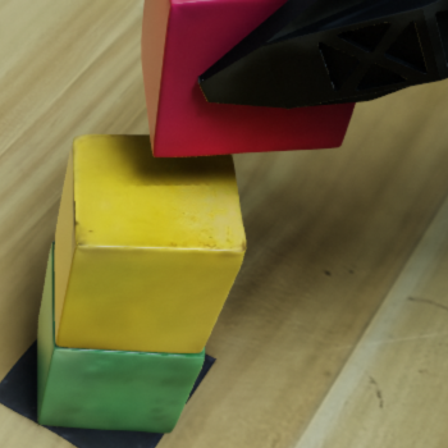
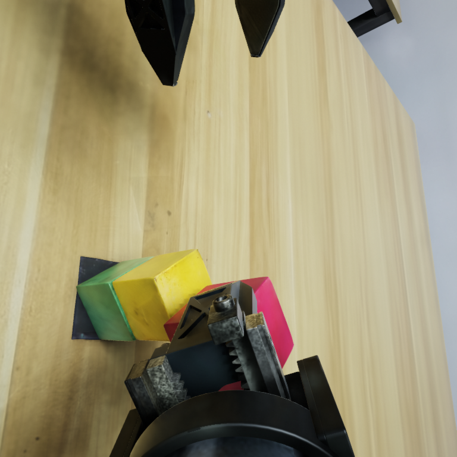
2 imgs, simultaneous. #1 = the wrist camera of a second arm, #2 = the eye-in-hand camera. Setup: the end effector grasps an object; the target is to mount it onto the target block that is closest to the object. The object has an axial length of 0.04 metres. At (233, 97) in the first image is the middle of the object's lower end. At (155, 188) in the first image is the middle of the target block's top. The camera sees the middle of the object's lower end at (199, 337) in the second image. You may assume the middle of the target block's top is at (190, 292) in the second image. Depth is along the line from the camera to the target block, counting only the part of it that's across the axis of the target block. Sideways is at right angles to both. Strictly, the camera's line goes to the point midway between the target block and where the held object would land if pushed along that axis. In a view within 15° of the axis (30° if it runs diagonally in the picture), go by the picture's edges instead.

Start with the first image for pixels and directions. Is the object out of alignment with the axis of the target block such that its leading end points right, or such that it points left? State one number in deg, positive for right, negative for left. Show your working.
Leading end at (233, 97)
20 mm back along its center line: (248, 21)
If it were straight, that would be at (259, 21)
The difference has a component of 11.1 px left
At about 4.89 px/mm, that's 11.1 / 4.89 = 2.3 mm
Its back end leans asin(2.3 / 20) = 7° that way, so its leading end points right
=> 7

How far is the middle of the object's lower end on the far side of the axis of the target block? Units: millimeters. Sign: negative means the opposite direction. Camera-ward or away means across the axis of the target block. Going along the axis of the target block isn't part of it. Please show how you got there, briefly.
The first image: leading end at (233, 97), target block at (155, 188)
The second image: leading end at (199, 337), target block at (190, 292)
Let g be the gap along the axis, d the offset away from the first image's camera, and s the offset to the right in the first image
s ≈ 10.4 mm
In the first image it looks 23.6 mm out along the axis: 0.74 g + 0.67 d - 0.02 s = 23.6
In the second image it looks 22.5 mm across the axis (down is positive): 0.99 d + 0.16 s = 22.5
Solving: g = 13.1 mm, d = 21.0 mm
=> 21.0

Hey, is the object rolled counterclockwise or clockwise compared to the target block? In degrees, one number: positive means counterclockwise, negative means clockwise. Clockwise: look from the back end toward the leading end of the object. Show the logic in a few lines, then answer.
Across its leading end, its midline runs from (145, 103) to (324, 91)
Matched to the target block, that would run from (145, 104) to (324, 91)
So it's rolled about 0°
=> 0

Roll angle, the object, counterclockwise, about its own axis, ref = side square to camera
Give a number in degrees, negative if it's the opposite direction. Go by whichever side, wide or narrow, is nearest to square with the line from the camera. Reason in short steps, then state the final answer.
Across its leading end, its midline runs from (145, 103) to (324, 91)
Square to the camera, that would run from (146, 91) to (325, 105)
So it's rolled about 14° counterclockwise
=> 14

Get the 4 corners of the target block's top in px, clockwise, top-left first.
(70, 130), (229, 134), (252, 252), (75, 246)

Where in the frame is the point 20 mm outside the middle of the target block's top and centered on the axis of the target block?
(175, 120)

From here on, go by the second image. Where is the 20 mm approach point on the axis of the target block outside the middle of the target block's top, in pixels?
(216, 291)

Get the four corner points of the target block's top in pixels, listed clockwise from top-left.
(152, 277), (198, 247), (222, 305), (180, 343)

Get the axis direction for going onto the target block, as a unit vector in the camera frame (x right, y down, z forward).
[-0.76, 0.16, 0.63]

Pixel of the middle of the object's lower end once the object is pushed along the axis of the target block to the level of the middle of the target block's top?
(182, 336)

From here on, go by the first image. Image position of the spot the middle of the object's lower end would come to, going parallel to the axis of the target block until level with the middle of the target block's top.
(218, 140)
